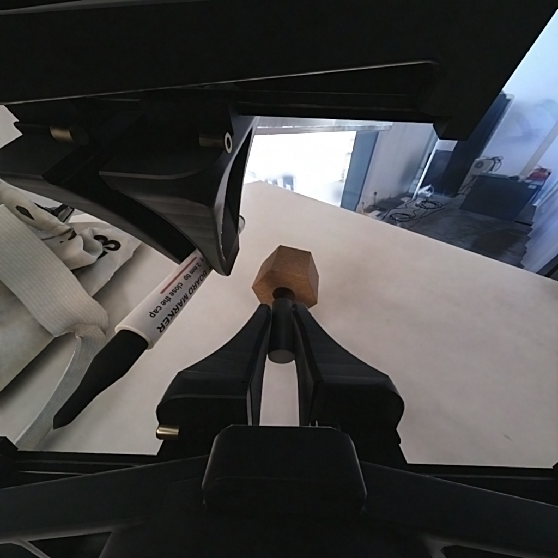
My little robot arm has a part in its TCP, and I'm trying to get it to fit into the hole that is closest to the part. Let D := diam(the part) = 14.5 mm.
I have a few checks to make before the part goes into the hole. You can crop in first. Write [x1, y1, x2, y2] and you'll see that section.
[200, 250, 340, 390]
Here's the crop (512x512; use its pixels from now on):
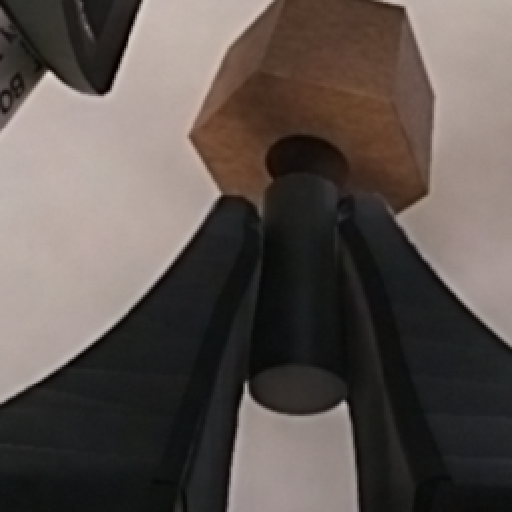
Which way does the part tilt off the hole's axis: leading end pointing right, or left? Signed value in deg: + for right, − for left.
-9
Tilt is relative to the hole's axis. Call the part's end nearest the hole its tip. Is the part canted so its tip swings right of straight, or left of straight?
Left
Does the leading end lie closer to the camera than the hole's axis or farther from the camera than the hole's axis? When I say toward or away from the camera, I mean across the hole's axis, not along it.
closer
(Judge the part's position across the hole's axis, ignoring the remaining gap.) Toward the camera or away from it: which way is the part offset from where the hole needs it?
Toward
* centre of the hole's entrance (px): x=306, y=167
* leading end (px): x=301, y=202
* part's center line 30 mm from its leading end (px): x=298, y=356
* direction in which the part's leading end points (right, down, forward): [0.03, -0.64, 0.77]
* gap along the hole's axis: 14.3 mm
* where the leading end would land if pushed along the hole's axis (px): x=315, y=147
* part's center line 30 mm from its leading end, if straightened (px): x=265, y=352
